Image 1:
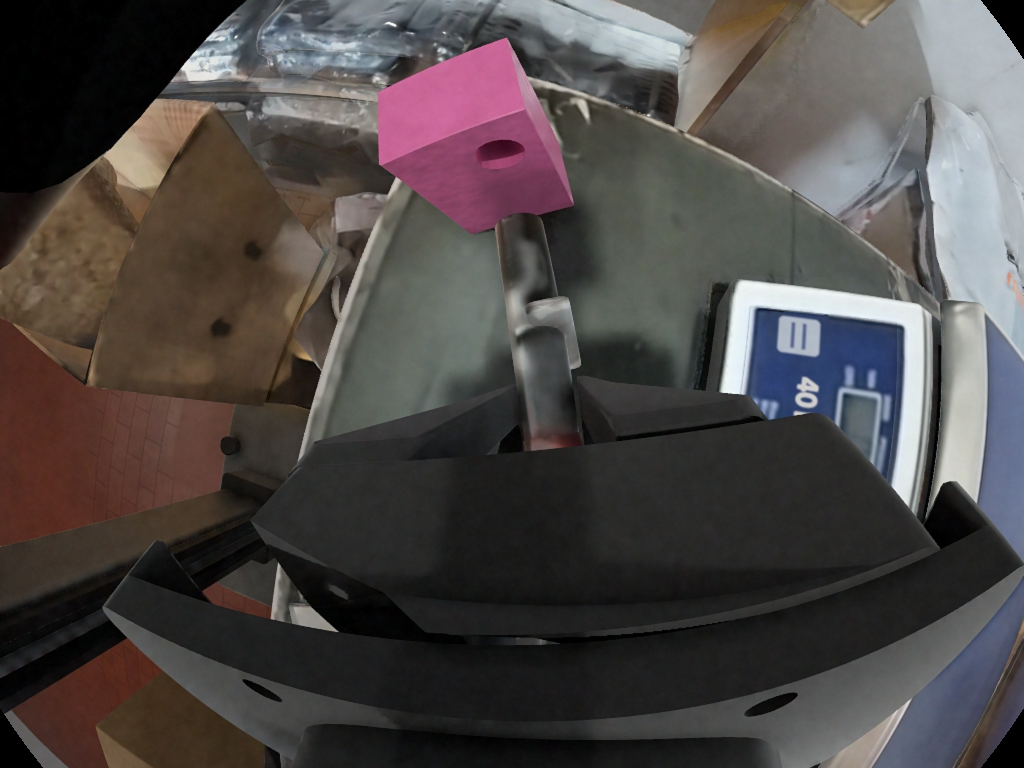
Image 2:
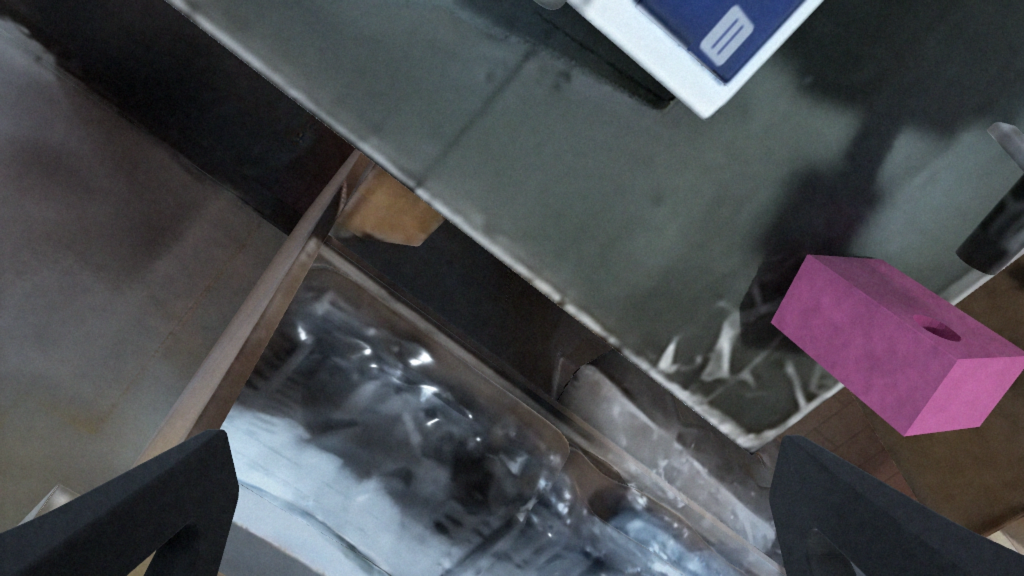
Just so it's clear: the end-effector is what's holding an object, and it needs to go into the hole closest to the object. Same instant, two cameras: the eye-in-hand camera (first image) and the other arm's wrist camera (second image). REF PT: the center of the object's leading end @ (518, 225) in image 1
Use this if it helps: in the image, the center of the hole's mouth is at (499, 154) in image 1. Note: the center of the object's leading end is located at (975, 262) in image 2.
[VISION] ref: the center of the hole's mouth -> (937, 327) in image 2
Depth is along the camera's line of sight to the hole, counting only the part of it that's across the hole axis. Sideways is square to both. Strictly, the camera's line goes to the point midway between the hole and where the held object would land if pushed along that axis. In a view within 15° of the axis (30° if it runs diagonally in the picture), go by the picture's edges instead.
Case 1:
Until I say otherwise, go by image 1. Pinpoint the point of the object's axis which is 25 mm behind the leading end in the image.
(529, 291)

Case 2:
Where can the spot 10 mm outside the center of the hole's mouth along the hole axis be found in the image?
(503, 177)

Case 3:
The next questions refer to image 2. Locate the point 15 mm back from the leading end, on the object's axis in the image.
(1004, 231)

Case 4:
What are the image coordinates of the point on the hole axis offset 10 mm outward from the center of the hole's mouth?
(951, 307)

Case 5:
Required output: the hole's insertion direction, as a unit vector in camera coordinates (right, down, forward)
[-0.28, 0.84, 0.46]

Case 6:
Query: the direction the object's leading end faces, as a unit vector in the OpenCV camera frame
[-0.31, 0.74, 0.60]

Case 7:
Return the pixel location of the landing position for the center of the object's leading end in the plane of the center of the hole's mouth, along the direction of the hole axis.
(932, 326)

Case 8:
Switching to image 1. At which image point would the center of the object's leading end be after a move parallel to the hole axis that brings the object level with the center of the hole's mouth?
(505, 154)

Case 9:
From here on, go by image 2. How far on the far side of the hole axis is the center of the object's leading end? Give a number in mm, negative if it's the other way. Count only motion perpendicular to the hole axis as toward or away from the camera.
-1.4

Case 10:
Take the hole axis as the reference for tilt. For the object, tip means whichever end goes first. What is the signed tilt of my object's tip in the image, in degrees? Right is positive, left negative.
-8.3°

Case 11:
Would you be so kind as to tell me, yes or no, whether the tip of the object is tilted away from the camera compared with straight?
Yes

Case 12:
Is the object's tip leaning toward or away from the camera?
It's leaning away from the camera.
